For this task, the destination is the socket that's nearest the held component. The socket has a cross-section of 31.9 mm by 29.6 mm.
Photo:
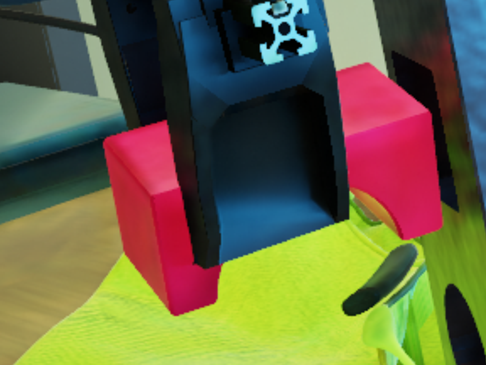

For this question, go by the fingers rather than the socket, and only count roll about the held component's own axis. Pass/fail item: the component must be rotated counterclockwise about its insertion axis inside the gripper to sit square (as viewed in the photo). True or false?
True
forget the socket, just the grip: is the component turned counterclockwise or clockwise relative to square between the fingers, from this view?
clockwise
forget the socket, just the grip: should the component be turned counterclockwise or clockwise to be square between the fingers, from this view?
counterclockwise
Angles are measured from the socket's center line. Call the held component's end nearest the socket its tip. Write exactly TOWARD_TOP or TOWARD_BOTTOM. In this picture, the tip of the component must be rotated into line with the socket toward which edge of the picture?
TOWARD_BOTTOM
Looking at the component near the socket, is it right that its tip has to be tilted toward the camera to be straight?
Yes
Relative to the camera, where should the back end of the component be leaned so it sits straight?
Away from the camera
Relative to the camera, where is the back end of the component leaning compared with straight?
Toward the camera
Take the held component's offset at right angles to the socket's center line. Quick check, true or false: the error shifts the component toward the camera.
False
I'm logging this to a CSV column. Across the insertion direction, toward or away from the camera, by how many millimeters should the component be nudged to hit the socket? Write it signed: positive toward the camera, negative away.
3
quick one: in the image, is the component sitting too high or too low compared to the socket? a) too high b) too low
b
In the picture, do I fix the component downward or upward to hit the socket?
Fix it upward in the picture.
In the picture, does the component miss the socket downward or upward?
It misses downward in the picture.
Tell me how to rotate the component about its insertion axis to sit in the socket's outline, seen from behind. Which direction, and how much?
Counterclockwise, 14 degrees
